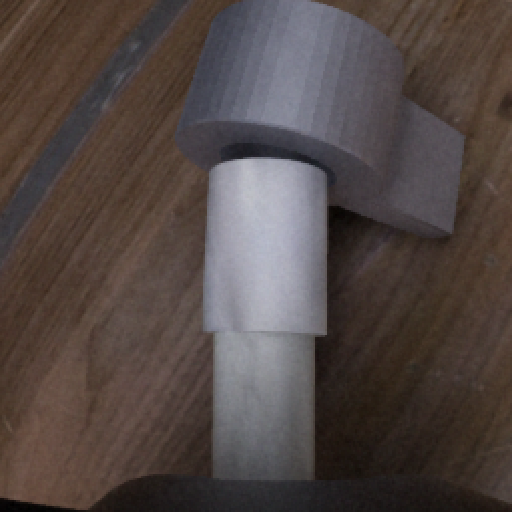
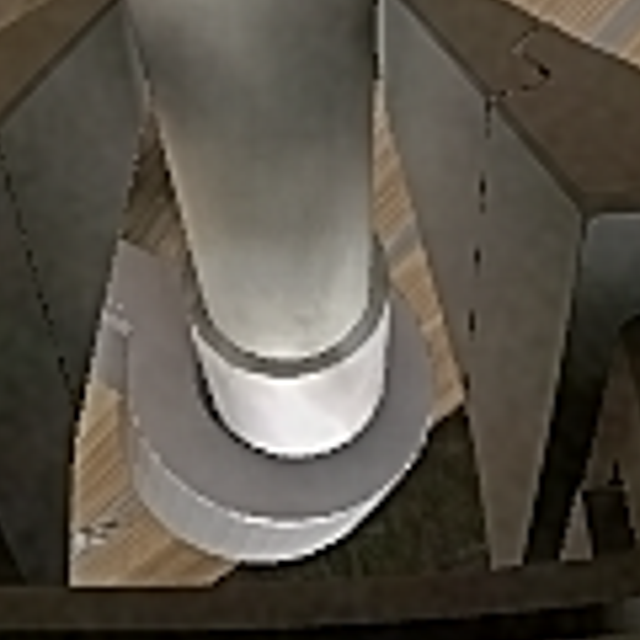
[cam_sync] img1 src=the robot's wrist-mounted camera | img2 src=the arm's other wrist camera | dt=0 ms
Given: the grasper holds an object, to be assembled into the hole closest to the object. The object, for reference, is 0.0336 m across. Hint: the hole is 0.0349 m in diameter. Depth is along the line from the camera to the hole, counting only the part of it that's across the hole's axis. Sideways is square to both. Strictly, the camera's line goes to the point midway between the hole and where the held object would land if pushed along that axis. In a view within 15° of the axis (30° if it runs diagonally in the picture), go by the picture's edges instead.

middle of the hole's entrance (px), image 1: (277, 168)
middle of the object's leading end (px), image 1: (268, 176)
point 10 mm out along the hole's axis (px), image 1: (269, 201)
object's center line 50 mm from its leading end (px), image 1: (264, 355)
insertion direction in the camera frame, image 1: [0.20, -0.90, 0.39]
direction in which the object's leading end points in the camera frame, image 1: [0.00, -0.93, 0.37]
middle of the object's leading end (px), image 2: (296, 373)
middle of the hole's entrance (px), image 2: (283, 370)
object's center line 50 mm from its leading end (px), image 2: (284, 264)
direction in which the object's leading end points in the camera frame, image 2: [0.06, 0.54, 0.84]
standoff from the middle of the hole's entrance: 3.5 mm
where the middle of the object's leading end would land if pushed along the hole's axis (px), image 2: (293, 379)
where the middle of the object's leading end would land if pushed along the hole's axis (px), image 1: (271, 165)
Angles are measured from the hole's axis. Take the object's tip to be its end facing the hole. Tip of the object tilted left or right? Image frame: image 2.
Right
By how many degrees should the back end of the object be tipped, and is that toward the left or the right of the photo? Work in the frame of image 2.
11°, toward the right.
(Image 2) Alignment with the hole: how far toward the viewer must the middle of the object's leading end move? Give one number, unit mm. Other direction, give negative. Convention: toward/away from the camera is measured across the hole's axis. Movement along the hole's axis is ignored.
-0.7
